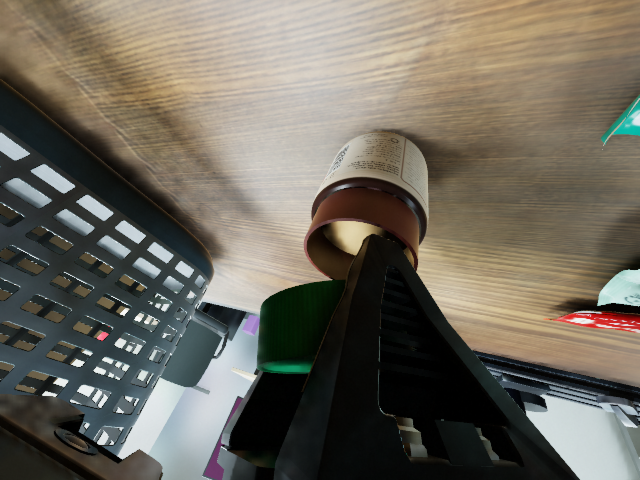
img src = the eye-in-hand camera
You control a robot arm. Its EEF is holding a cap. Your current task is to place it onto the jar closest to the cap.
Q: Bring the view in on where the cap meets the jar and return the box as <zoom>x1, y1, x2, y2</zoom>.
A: <zoom>150, 150, 440, 440</zoom>
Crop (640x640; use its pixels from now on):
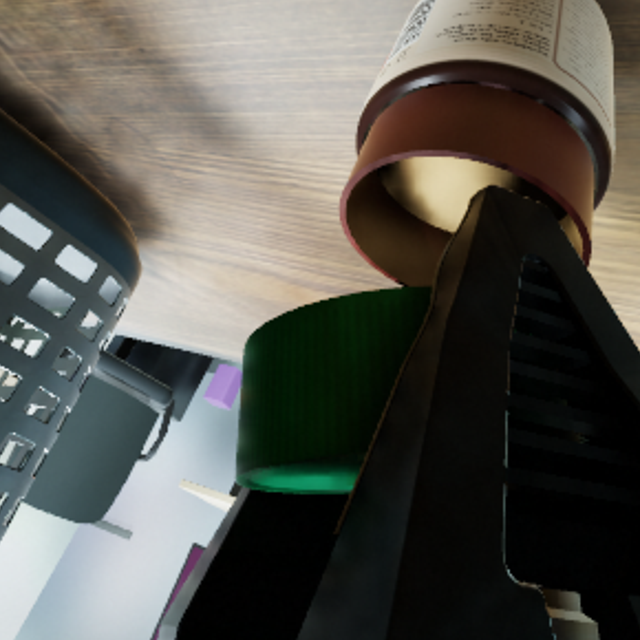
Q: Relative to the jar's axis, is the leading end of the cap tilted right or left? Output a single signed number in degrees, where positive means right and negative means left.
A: -20
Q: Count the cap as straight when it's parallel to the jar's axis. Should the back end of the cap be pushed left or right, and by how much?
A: Left, 20°
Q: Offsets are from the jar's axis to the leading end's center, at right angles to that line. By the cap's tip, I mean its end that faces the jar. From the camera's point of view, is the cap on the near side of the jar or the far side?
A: The far side.
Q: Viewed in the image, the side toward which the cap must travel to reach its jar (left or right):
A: Right
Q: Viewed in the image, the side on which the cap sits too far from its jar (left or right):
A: Left
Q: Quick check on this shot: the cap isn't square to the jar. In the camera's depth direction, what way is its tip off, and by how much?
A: Toward the camera, 4°
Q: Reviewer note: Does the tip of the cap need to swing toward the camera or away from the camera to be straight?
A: The tip needs to swing 4° away from the camera.
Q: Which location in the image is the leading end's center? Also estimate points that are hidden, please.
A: x=401, y=351
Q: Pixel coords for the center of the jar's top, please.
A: x=456, y=242
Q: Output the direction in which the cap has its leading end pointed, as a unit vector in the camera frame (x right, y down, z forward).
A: [-0.06, -0.82, 0.57]
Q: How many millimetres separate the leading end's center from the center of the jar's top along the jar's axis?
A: 26 mm
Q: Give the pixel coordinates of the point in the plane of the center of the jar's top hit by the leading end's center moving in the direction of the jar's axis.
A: x=429, y=255
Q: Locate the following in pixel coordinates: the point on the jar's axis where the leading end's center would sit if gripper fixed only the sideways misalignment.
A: x=431, y=343
